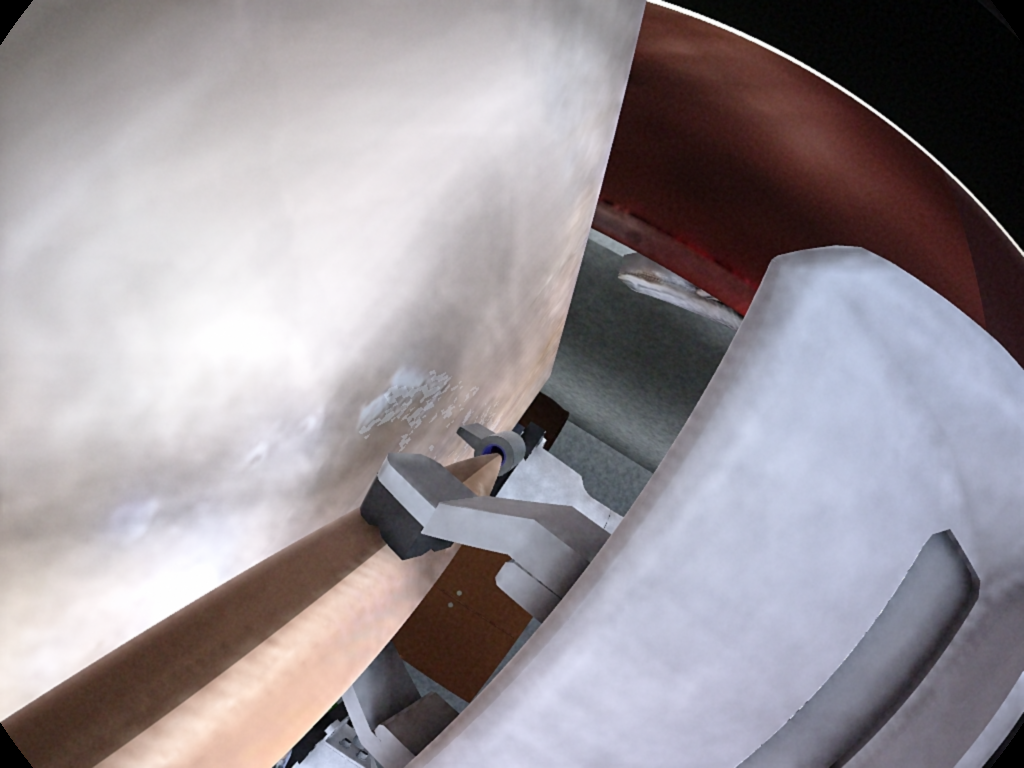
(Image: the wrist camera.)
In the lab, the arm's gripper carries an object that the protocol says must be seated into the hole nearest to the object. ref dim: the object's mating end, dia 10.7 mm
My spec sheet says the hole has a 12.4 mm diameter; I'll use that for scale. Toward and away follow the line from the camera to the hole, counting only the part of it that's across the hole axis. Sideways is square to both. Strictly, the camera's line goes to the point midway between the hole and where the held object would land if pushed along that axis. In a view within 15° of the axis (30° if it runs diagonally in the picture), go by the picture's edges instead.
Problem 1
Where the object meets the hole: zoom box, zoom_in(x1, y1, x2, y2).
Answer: zoom_in(440, 410, 540, 510)
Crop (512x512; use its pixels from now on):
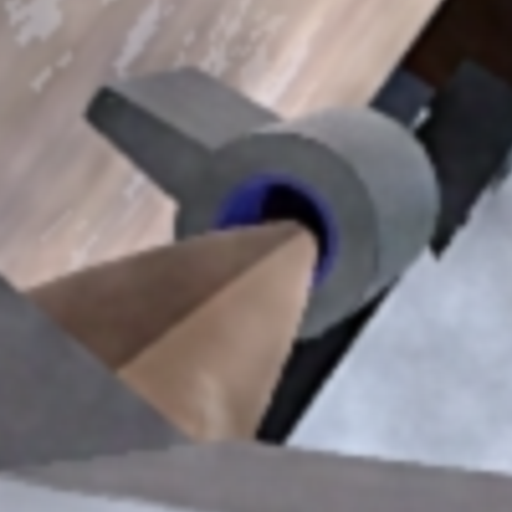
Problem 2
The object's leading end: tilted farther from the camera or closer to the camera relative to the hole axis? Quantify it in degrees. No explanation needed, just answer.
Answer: 2° farther
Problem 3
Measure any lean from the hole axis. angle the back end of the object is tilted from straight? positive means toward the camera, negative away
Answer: +2°
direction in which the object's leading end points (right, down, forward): [0.16, 0.00, 0.99]
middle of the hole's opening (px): (274, 237)
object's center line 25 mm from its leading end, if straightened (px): (228, 283)
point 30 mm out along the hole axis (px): (196, 279)
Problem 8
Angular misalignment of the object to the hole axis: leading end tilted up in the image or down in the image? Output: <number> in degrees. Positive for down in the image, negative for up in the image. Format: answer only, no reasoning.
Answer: -3
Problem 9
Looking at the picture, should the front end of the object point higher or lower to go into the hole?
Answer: lower
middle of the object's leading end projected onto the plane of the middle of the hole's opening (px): (297, 244)
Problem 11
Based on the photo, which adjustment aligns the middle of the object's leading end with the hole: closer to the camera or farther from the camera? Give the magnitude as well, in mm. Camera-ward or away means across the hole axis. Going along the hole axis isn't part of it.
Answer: 2.0 mm farther
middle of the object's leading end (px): (290, 247)
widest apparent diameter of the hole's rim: 110 px
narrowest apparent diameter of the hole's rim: 105 px
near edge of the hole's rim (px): (320, 212)
